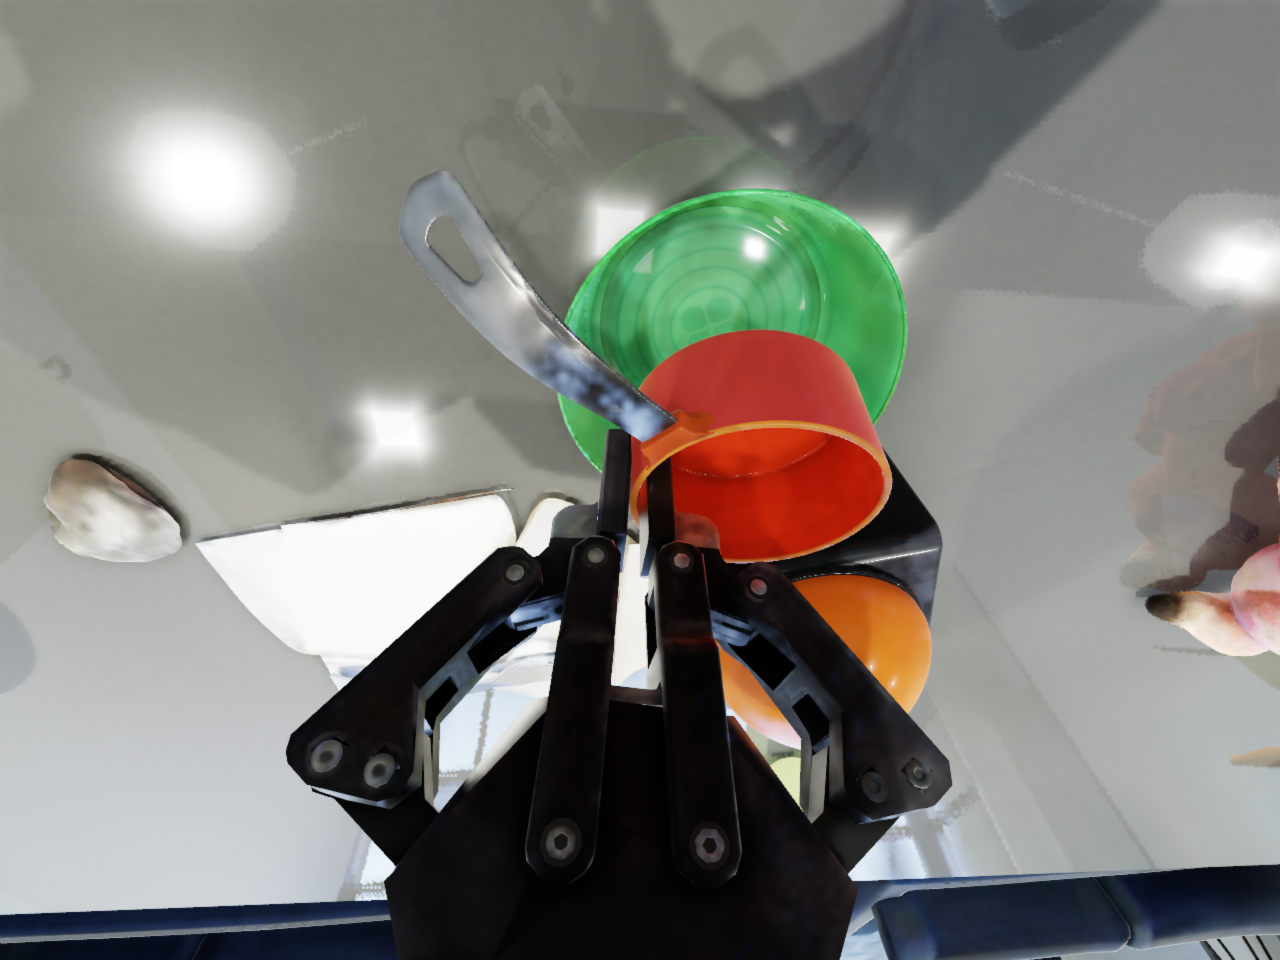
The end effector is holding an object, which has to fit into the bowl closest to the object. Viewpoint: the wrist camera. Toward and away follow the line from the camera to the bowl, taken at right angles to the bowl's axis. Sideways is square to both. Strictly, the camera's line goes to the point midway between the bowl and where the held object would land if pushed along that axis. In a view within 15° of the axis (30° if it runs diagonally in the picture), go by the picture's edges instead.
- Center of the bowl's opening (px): [729, 381]
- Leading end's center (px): [736, 408]
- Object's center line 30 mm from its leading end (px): [748, 486]
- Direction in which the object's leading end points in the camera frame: [-0.02, -0.83, 0.55]
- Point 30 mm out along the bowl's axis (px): [748, 431]
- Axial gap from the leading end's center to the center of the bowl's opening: 15.4 mm
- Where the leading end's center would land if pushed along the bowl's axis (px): [727, 384]
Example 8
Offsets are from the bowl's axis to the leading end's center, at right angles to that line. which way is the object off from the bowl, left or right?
left
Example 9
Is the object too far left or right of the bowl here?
left
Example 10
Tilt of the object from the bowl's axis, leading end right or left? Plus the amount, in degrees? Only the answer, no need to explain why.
Right, 8 degrees
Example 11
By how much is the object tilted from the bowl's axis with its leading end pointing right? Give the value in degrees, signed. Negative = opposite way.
8
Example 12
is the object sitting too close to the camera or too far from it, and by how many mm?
too far from the camera, 0.7 mm
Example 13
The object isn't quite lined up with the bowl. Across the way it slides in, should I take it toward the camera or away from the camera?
toward
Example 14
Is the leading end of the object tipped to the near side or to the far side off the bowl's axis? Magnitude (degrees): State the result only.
Near side, 15 degrees
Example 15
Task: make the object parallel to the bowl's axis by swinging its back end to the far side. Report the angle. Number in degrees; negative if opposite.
-15
